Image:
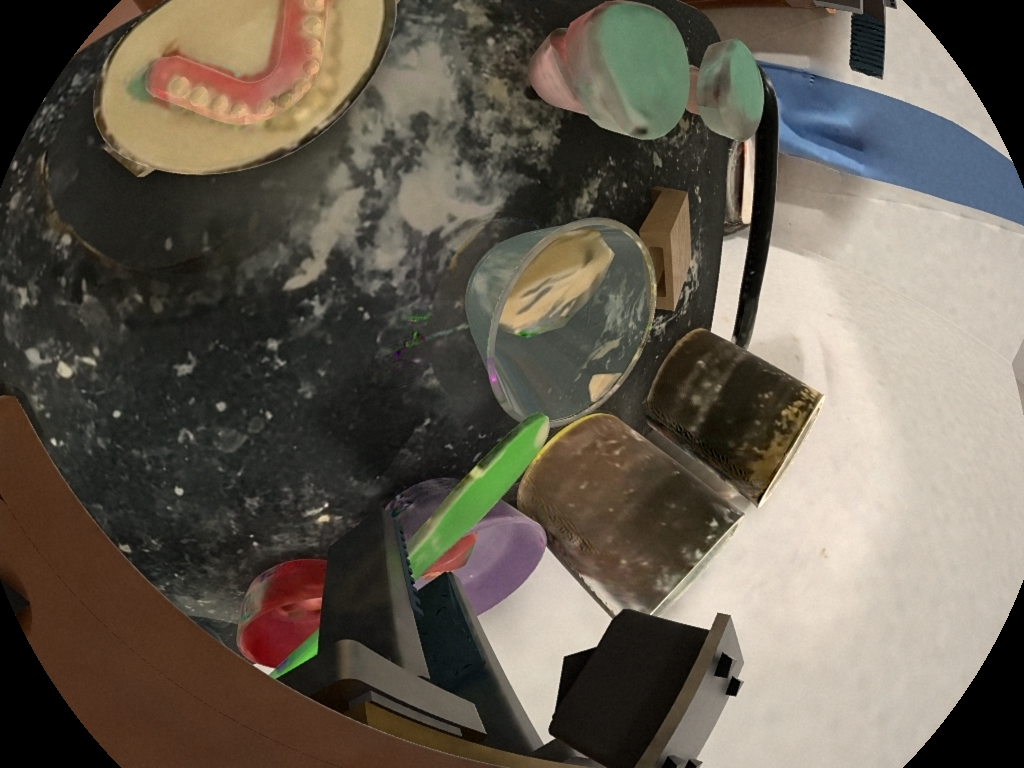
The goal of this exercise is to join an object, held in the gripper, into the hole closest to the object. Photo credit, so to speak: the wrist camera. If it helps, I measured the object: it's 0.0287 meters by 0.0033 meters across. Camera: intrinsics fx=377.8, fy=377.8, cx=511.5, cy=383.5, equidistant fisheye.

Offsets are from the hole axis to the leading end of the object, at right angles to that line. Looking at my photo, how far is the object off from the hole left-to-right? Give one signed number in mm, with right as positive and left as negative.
-13.3 mm

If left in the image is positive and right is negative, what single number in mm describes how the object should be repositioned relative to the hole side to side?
-13.3 mm

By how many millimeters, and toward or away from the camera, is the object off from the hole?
1.8 mm toward the camera.

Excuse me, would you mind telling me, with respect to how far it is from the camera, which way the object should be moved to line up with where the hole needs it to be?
Farther from the camera

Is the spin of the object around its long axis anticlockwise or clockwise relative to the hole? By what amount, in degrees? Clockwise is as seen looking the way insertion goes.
clockwise, 11.6°

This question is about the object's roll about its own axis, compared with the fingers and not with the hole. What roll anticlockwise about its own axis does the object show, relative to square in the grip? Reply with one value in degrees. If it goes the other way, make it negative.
-35.6

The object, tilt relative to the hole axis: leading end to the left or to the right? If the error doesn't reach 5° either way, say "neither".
right

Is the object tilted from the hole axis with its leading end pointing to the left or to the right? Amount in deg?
right, 10.7°
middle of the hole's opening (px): (658, 272)
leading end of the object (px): (547, 422)
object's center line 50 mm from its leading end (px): (452, 522)
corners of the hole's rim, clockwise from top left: (648, 246), (662, 247), (666, 297), (653, 295)
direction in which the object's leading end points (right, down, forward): [0.65, -0.62, 0.44]
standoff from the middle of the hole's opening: 115.5 mm
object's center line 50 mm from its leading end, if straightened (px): (475, 539)
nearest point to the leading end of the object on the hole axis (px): (577, 441)
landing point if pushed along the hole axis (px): (638, 259)
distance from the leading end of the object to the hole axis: 13.4 mm
